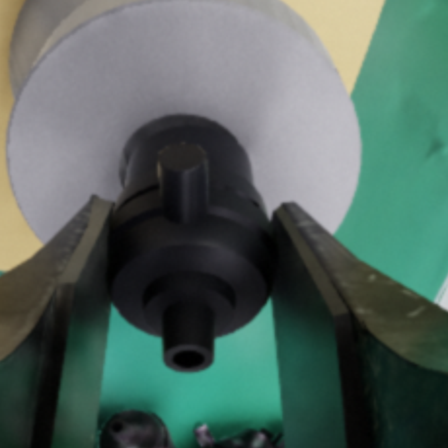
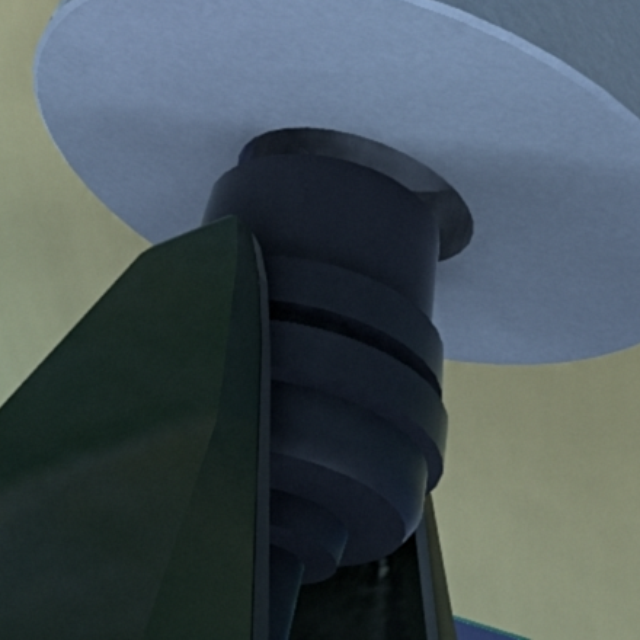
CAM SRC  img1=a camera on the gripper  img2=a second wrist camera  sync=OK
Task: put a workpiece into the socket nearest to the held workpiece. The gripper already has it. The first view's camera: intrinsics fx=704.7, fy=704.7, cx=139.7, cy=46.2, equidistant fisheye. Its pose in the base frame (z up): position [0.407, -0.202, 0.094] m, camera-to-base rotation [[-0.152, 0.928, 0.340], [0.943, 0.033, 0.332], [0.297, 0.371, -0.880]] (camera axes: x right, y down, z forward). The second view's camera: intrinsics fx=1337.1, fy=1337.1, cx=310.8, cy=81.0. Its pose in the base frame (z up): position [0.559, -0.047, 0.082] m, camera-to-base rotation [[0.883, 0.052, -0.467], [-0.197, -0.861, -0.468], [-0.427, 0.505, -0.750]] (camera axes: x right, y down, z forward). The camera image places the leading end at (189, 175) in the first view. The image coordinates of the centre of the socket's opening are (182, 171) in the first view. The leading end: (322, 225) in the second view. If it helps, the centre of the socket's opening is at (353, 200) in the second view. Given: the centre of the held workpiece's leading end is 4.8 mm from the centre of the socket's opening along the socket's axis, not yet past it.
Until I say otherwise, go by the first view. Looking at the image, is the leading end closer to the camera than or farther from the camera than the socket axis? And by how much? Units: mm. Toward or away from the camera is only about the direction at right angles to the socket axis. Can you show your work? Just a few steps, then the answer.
The first view: leading end at (189, 175), socket at (182, 171)
The second view: leading end at (322, 225), socket at (353, 200)
Let g be the gap along the axis, d the offset away from the first view's camera, and s the offset to the right in the first view
s ≈ 1.7 mm
In the first view it looks 0.8 mm out along the axis: 0.51 g + 0.86 d - 0.01 s = 0.8
In the second view it looks 4.2 mm out along the axis: 0.88 g - 0.29 d - 0.37 s = 4.2
Solving: g = 4.9 mm, d = -1.9 mm
So: Closer, 1.9 mm

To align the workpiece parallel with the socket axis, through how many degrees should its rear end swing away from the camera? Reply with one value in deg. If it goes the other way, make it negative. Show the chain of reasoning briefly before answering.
Leading end at (189, 175)
50 mm back along its center line: (188, 357)
If it were straight, that would be at (185, 326)
The difference has a component of 34.1 px farther from the camera
At about 4.04 px/mm, that's 34.1 / 4.04 = 8.4 mm
Its rear end leans asin(8.4 / 50) = 10° that way, so its leading end points closer to the camera
So: -10

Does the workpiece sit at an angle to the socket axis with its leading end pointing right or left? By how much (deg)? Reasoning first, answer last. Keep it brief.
Leading end at (189, 175)
50 mm back along its center line: (188, 357)
If it were straight, that would be at (185, 326)
The difference has a component of 4.0 px right
At about 5.84 px/mm, that's 4.0 / 5.84 = 0.7 mm
Its rear end leans asin(0.7 / 50) = 1° that way, so its leading end points left
So: Left, 1 deg

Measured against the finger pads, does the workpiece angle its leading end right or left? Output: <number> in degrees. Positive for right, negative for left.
0

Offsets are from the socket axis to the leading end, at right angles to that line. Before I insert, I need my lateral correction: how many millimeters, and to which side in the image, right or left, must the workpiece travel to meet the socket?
1.7 mm, left
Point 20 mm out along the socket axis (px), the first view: (180, 219)
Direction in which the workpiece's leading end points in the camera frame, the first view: [0.06, -0.50, 0.86]
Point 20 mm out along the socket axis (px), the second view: (302, 345)
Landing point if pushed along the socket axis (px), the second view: (334, 192)
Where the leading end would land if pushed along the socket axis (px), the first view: (189, 164)

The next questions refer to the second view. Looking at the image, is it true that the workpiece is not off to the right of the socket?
Yes

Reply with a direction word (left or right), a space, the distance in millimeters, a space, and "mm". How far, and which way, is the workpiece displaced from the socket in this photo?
left 2.5 mm
